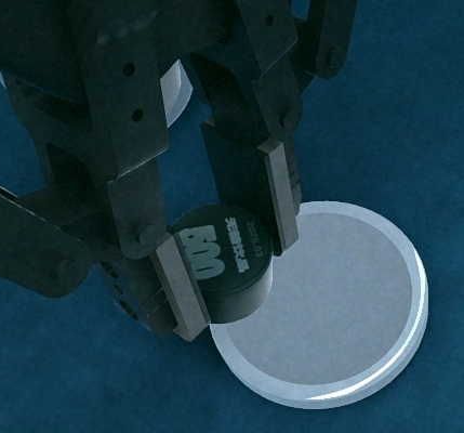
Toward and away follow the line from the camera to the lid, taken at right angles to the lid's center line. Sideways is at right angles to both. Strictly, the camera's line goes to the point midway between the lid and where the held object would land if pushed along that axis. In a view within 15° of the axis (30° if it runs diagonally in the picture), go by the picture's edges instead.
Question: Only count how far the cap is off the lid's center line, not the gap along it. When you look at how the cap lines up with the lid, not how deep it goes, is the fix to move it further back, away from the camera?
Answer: No
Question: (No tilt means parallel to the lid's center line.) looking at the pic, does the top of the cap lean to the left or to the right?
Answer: right
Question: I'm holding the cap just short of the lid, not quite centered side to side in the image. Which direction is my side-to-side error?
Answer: Leftward.
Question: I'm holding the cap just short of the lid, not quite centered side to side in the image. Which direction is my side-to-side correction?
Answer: Rightward.
